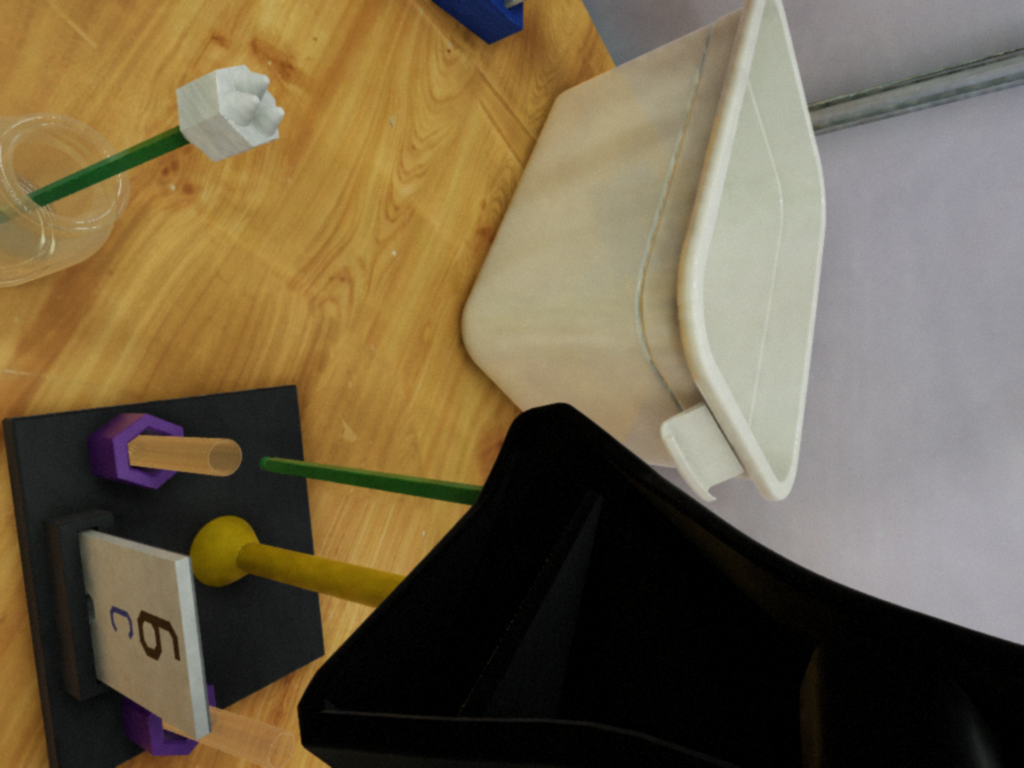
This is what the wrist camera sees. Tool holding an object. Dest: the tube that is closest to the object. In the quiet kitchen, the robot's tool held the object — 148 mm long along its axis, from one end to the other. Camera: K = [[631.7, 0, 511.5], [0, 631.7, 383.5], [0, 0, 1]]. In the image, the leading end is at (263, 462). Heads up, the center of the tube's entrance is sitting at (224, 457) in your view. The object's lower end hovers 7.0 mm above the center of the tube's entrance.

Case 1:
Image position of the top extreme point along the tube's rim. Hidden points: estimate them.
(227, 441)
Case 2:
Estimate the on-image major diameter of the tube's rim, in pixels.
33
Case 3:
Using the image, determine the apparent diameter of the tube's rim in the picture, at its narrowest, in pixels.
30
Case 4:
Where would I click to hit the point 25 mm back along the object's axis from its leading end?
(303, 469)
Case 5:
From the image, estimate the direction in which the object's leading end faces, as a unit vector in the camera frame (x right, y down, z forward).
[-0.76, 0.00, 0.65]
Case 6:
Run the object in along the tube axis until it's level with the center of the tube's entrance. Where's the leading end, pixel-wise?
(251, 461)
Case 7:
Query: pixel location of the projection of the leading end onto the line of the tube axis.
(236, 458)
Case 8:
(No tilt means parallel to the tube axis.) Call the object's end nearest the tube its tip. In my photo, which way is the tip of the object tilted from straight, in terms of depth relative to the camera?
Away from the camera
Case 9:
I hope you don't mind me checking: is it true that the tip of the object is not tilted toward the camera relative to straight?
Yes
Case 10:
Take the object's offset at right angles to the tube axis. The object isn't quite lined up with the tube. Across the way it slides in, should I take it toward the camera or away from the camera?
toward
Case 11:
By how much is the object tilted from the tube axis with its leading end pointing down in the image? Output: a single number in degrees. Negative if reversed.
-2
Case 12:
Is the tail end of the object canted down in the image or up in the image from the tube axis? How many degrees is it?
2° down
